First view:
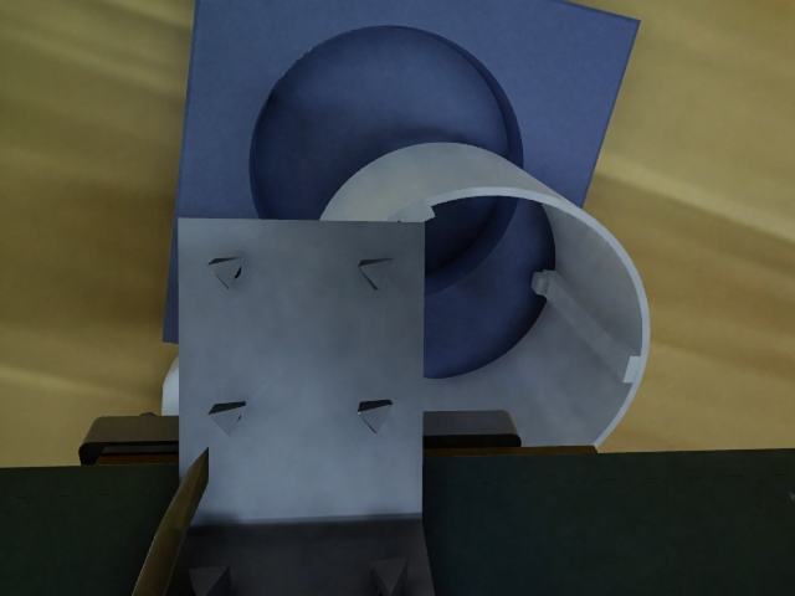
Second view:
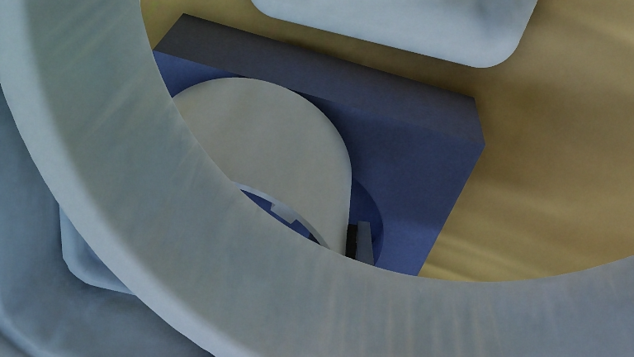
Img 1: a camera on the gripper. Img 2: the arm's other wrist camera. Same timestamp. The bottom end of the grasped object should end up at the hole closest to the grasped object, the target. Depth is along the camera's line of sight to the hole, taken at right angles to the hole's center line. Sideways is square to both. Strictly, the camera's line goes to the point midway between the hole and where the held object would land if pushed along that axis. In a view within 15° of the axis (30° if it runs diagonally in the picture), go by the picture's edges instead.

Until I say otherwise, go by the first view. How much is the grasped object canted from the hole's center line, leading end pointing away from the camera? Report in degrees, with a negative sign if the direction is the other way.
-1
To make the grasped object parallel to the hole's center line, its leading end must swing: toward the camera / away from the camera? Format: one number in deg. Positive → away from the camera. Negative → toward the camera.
1
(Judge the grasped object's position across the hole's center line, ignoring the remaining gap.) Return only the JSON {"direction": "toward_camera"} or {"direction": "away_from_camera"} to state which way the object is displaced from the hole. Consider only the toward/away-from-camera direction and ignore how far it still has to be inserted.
{"direction": "away_from_camera"}
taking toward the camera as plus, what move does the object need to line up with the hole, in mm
+34.7 mm
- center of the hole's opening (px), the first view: (389, 174)
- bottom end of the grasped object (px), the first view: (437, 272)
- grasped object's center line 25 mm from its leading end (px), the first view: (451, 301)
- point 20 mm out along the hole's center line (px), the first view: (397, 187)
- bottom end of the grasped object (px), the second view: (247, 173)
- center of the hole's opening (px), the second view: (285, 232)
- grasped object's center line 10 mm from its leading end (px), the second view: (242, 188)
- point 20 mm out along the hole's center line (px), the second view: (277, 265)
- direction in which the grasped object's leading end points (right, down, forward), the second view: [0.09, -0.56, 0.82]
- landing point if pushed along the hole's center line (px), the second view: (249, 169)
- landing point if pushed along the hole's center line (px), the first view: (435, 269)
